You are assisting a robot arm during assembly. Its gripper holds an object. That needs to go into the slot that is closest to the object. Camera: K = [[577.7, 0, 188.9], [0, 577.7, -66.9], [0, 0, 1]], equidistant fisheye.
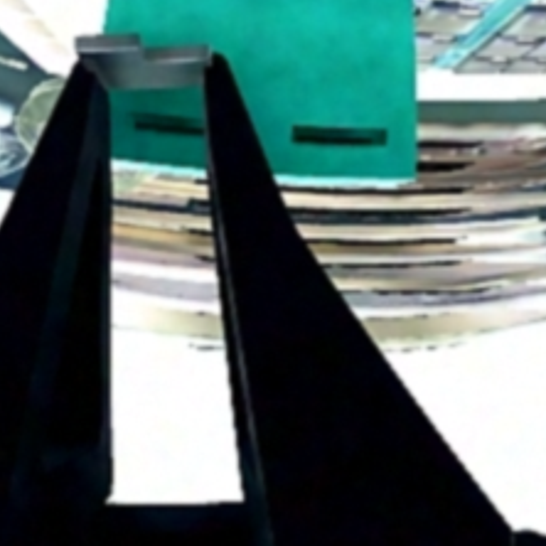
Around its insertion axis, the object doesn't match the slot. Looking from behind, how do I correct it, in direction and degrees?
Clockwise by 9°
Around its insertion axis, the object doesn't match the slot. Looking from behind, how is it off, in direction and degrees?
Counter-clockwise by 9°
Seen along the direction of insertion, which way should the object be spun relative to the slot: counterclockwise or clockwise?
It should be spun clockwise.
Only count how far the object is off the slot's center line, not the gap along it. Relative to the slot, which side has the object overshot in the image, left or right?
Left
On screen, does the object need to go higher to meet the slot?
No
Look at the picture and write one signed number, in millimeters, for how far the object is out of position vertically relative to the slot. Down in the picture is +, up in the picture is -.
-3.2 mm
